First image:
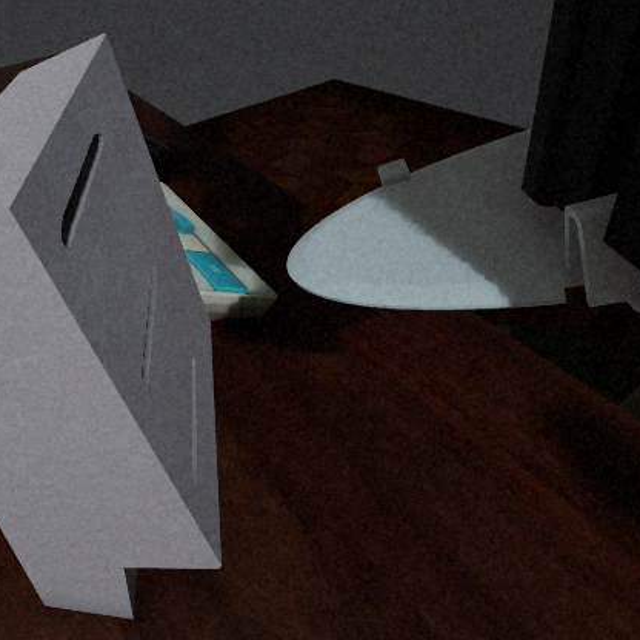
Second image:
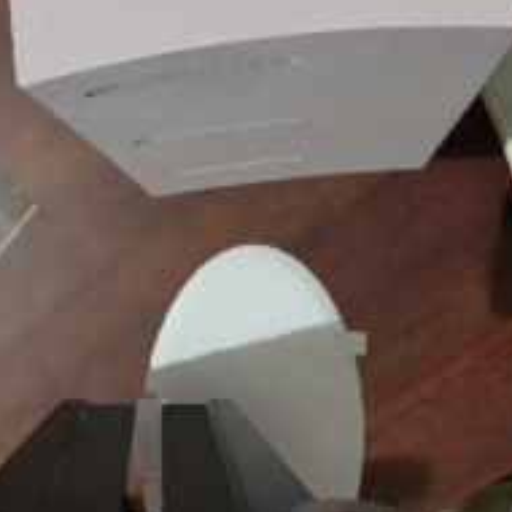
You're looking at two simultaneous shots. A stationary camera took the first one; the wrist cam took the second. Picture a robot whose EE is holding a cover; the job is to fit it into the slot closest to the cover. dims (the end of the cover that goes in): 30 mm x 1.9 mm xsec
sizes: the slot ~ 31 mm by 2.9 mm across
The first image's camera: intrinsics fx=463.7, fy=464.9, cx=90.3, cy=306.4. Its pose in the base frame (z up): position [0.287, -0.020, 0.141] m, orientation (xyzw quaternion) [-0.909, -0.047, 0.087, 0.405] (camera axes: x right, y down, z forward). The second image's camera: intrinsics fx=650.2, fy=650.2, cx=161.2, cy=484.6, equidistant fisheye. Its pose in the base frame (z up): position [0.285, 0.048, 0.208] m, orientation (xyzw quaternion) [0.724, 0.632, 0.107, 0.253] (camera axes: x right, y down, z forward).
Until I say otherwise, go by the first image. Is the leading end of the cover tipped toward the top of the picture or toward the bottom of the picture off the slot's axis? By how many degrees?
2° down

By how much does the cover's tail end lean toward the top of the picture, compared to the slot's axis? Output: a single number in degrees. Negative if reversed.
2

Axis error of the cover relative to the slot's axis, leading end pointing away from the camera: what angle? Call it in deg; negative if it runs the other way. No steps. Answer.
10

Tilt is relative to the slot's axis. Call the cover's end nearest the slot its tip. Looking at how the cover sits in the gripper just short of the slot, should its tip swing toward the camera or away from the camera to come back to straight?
Its tip should swing 10° toward the camera.

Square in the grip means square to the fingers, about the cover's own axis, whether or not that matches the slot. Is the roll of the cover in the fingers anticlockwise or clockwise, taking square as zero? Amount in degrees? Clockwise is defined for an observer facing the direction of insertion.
7° anticlockwise

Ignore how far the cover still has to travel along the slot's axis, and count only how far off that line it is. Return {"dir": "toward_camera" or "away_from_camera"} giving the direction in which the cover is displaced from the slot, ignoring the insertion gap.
{"dir": "away_from_camera"}

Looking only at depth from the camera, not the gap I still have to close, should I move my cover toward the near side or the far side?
Toward the near side.
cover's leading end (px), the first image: [287, 266]
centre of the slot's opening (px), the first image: [150, 319]
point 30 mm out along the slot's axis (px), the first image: [345, 279]
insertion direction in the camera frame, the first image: [-0.90, 0.20, 0.38]
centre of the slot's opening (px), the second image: [215, 129]
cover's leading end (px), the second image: [255, 245]
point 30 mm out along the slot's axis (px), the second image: [236, 288]
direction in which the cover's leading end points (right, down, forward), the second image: [0.02, -0.99, -0.10]
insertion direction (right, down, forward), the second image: [-0.12, -0.97, -0.21]
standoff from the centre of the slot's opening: 23 mm
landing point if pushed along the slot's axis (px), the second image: [238, 123]
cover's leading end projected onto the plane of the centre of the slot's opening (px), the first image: [149, 296]
